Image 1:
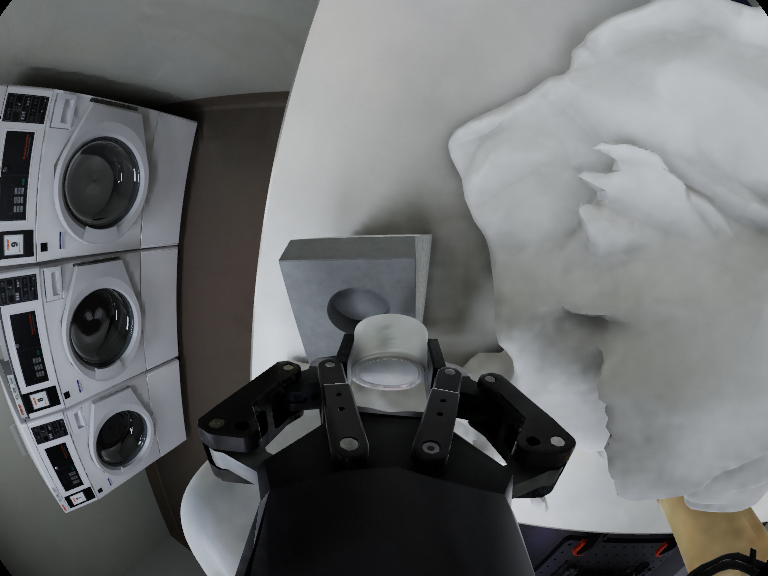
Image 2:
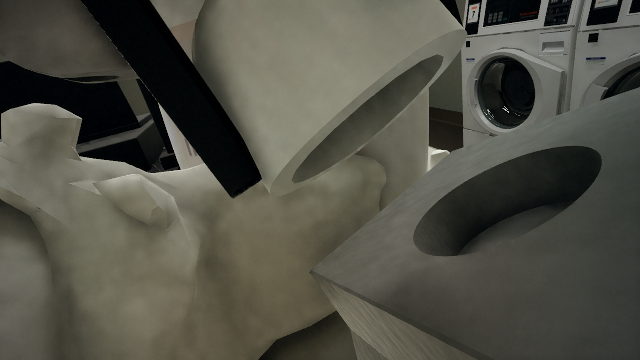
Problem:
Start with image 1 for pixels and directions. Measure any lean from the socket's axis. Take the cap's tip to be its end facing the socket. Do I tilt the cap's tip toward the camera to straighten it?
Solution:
No.
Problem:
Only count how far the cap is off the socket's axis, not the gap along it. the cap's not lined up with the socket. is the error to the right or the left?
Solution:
to the right
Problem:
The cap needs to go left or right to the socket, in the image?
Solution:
Left
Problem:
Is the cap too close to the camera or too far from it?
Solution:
Too close
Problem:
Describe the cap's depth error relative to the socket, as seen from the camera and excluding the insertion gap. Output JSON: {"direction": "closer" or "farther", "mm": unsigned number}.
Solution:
{"direction": "closer", "mm": 13.8}
